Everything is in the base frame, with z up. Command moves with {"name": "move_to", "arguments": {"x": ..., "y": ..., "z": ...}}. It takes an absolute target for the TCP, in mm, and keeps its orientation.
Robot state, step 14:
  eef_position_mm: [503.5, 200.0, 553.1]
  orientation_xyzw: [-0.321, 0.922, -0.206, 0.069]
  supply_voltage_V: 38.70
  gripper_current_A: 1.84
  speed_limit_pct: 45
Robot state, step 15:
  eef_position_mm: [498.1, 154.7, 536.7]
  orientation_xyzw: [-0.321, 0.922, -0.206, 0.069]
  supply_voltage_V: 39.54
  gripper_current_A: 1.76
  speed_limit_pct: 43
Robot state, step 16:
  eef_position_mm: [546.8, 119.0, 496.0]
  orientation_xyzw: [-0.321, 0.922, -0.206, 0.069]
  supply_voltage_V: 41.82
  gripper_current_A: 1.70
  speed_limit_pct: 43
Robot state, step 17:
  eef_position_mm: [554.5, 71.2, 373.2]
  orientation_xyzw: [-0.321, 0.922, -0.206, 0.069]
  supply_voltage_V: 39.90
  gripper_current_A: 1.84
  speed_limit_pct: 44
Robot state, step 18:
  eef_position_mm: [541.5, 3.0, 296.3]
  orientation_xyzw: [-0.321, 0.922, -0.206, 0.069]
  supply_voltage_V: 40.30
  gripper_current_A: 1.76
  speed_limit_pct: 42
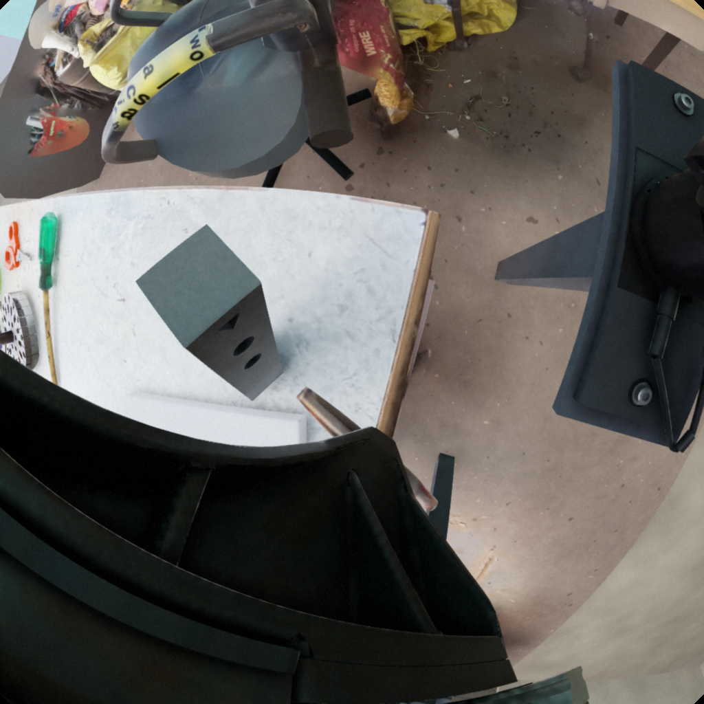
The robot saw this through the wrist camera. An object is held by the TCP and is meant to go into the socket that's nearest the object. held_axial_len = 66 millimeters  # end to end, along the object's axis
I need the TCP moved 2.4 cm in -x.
{"name": "move_to", "arguments": {"x": 517.5, "y": 3.0, "z": 296.3}}
